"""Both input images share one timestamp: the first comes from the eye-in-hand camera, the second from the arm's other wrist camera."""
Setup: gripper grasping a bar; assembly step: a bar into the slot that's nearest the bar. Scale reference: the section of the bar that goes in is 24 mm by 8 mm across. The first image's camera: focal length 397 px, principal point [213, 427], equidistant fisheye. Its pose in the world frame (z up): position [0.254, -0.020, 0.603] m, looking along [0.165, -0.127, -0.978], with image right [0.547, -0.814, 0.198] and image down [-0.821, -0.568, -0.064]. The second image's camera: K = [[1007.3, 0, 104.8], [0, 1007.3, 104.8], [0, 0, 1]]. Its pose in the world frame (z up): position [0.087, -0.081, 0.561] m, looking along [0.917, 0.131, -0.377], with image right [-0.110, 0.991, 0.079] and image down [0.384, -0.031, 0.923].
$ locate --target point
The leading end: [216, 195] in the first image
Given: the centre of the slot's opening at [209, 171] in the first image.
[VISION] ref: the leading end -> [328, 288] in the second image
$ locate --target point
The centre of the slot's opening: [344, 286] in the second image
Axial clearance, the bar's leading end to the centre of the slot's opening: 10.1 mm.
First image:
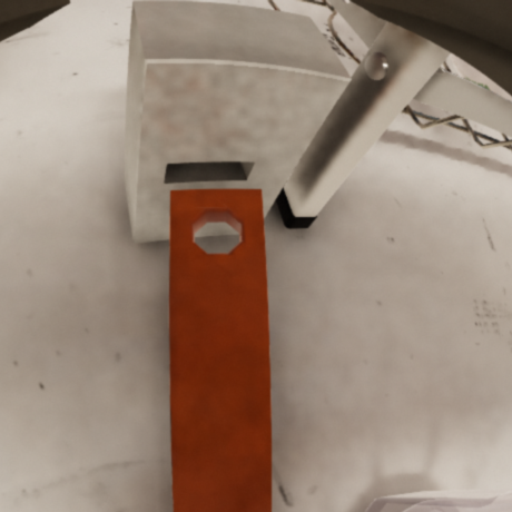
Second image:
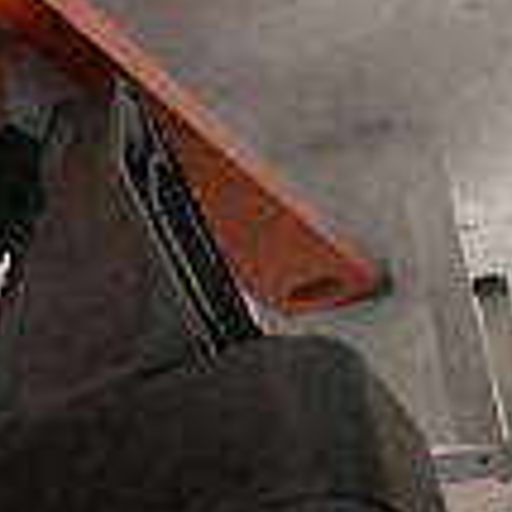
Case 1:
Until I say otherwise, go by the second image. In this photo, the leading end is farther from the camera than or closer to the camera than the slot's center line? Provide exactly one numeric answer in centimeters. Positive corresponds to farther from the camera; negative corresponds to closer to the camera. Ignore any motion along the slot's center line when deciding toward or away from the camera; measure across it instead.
-0.10
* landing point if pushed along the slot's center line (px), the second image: [346, 292]
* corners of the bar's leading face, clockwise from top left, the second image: [278, 291], [368, 254], [380, 285], [288, 321]

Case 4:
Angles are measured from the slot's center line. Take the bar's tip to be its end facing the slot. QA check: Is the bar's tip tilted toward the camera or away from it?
The tip is tilted 6° away from the camera.

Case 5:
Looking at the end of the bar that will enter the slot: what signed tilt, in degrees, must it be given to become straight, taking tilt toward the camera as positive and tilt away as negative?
6°
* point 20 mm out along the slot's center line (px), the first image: [223, 227]
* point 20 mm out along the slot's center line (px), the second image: [306, 276]
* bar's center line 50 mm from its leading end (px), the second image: [246, 227]

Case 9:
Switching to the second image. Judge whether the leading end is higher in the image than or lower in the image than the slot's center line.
lower

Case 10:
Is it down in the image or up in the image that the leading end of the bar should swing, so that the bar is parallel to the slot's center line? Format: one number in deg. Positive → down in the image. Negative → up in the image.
-9

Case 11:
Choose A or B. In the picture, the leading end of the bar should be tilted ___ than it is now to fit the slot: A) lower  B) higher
B

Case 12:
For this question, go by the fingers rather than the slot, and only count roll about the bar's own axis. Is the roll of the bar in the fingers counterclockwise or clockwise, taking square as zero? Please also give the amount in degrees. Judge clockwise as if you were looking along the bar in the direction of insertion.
counterclockwise, 1°
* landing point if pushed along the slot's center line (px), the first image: [208, 168]
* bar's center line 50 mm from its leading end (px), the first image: [219, 376]

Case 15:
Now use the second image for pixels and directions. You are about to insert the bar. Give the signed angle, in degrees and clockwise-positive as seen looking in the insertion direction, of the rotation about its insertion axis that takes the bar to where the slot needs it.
+12°

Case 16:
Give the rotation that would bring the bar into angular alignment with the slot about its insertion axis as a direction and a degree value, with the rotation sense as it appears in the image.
clockwise 12 deg
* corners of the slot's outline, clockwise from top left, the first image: [166, 163], [255, 162], [246, 180], [163, 183]

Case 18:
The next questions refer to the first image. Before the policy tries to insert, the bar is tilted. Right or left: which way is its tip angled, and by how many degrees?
Right, 11 degrees
